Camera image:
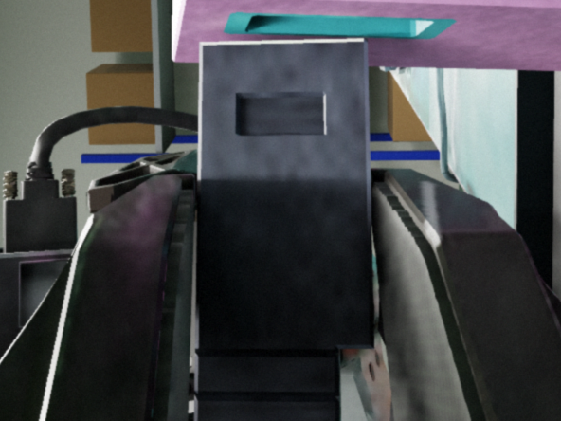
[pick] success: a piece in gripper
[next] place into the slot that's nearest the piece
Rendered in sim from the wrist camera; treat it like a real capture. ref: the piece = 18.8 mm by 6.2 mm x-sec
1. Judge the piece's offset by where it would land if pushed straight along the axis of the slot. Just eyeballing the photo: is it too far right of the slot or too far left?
It's too far left.

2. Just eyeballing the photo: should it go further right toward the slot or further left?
It should go further right.
